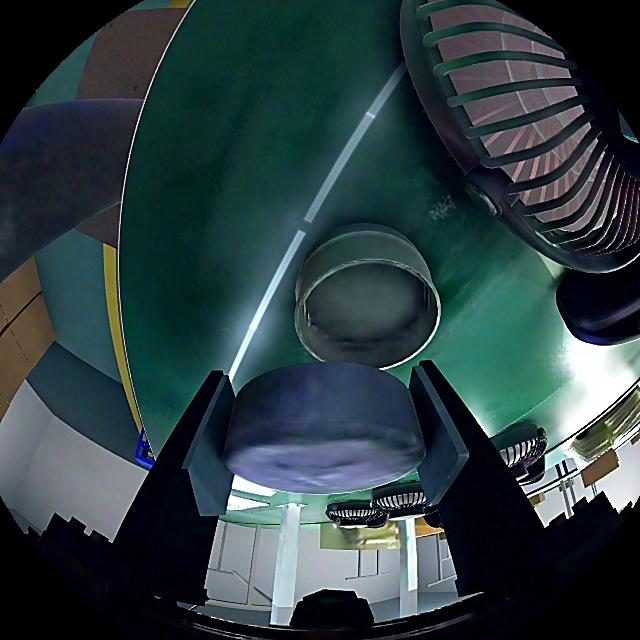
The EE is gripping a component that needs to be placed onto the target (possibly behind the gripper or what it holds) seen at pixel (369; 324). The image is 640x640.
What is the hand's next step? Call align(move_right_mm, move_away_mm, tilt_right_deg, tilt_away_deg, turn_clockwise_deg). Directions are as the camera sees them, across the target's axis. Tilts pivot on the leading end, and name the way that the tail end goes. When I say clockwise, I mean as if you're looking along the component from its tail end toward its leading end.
align(17.7, -14.9, -4, 1, 0)

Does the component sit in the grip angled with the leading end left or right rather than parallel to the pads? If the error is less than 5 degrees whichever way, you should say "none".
none
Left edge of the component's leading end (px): [239, 422]
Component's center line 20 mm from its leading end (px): [325, 474]
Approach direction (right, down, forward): [0.05, -0.64, 0.77]
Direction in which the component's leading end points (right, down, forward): [-0.02, -0.62, 0.78]

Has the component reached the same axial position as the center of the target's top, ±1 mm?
No
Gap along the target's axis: 33 mm
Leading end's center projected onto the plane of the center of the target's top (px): [326, 352]
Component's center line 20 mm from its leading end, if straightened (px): [320, 475]
